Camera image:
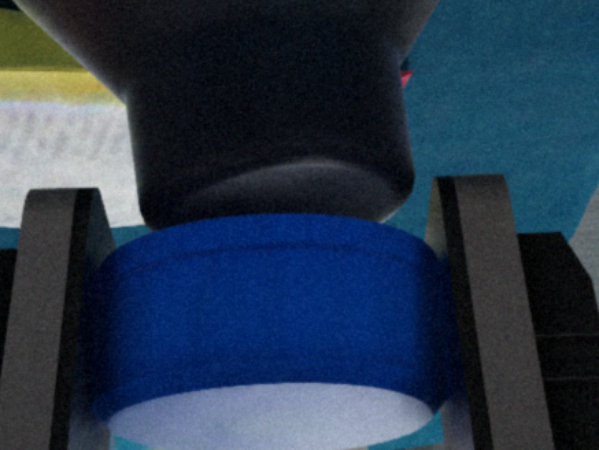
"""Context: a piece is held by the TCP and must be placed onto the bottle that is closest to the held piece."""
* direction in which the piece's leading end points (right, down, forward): [-0.02, -0.84, 0.55]
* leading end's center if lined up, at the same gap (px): (286, 249)
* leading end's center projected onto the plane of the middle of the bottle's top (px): (262, 237)
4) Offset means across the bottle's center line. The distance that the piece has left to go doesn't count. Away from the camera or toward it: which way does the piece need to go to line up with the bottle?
toward
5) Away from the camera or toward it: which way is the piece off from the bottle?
away
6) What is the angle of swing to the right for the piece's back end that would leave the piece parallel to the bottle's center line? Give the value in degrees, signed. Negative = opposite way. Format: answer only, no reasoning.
+5
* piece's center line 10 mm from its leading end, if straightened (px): (280, 371)
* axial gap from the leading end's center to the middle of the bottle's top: 3.7 mm
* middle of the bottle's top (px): (281, 213)
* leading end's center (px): (267, 271)
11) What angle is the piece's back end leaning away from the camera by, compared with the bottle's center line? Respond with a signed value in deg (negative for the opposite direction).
-1
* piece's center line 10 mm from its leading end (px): (271, 371)
